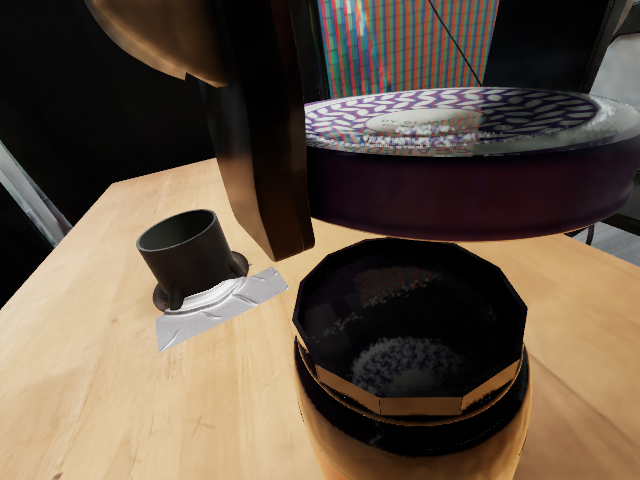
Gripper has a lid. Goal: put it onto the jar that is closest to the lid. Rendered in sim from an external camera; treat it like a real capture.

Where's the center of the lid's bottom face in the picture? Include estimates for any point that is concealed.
(417, 160)
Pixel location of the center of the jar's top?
(398, 293)
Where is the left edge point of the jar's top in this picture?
(297, 288)
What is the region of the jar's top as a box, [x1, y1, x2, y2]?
[294, 235, 526, 398]
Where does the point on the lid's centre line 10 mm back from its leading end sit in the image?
(423, 110)
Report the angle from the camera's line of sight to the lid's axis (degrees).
73°
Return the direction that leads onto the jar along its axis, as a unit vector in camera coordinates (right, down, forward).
[0.16, 0.84, 0.52]
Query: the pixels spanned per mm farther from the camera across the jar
2.5
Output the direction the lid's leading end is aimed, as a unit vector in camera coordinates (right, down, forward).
[0.06, 0.85, 0.53]
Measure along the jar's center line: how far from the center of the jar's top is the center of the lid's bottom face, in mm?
36.3 mm
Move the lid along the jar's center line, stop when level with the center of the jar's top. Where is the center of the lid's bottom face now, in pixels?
(416, 286)
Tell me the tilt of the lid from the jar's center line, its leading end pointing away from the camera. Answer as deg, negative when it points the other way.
-2
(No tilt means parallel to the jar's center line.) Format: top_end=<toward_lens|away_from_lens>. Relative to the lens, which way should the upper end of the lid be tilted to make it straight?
top_end=toward_lens
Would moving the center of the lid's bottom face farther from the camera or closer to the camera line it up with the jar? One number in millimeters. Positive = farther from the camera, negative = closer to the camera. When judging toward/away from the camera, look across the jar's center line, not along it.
-2.9
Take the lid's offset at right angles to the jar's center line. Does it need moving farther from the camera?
No.
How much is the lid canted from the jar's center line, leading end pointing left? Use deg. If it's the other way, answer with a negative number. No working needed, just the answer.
6
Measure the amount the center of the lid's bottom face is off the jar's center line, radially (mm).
5.6 mm
